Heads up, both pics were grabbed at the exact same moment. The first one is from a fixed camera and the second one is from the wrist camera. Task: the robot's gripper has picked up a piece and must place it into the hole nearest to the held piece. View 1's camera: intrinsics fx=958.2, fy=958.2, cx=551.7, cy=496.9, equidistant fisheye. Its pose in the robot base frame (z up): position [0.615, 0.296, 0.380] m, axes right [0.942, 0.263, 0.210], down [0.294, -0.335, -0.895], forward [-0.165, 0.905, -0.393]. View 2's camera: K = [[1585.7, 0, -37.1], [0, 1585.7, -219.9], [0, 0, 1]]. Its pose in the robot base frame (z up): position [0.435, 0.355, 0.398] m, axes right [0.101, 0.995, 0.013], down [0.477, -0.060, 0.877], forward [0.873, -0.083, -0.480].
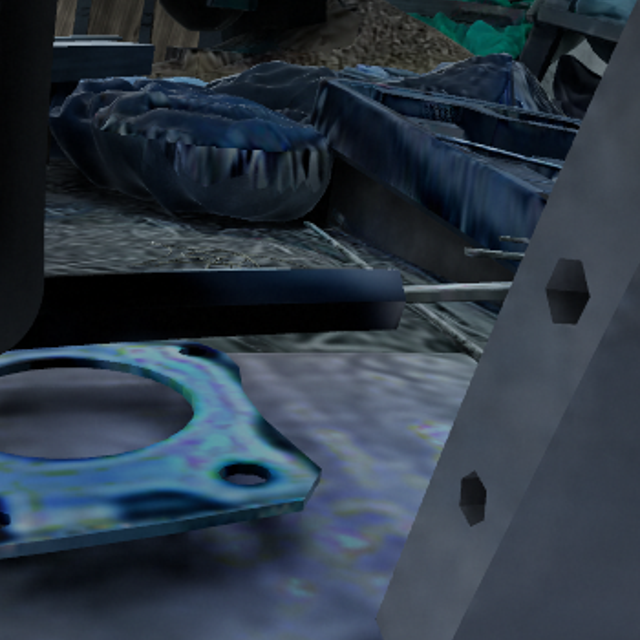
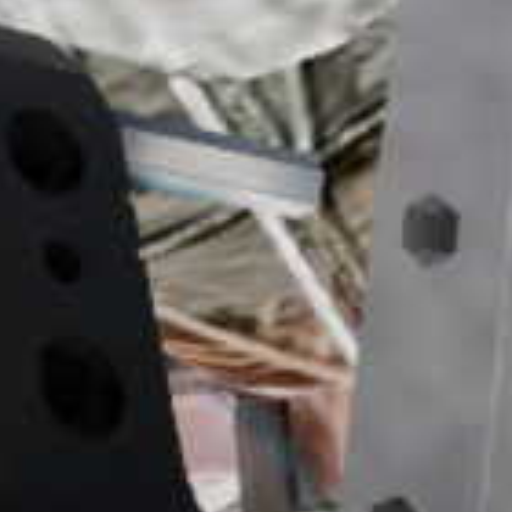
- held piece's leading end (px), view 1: (389, 298)
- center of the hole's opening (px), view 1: (566, 292)
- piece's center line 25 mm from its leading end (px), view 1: (103, 307)
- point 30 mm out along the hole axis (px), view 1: (261, 273)
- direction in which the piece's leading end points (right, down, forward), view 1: [0.79, -0.12, 0.60]
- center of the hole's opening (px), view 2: (429, 230)
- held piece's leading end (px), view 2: (302, 185)
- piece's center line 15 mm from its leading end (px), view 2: (173, 157)
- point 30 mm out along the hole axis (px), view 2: (205, 187)
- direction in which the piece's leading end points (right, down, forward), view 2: [0.85, 0.28, 0.45]
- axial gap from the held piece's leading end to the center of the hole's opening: 18.0 mm
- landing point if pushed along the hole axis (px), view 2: (430, 211)
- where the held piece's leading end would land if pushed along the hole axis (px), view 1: (560, 308)
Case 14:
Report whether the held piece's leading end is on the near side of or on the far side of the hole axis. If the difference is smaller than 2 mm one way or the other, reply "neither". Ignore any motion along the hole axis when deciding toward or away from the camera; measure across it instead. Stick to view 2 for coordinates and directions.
neither
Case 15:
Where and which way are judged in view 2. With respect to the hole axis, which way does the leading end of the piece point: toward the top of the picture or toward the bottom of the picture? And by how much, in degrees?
down, 1°
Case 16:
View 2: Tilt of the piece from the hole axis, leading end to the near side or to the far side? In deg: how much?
near side, 4°
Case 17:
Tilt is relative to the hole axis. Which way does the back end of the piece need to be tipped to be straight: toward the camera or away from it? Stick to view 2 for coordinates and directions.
The back end needs to be tipped toward the camera.
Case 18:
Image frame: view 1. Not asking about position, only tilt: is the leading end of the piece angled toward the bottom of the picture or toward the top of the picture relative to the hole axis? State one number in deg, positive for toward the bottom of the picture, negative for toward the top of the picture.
-3
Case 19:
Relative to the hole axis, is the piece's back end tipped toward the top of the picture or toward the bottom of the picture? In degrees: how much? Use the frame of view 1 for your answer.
down, 3°
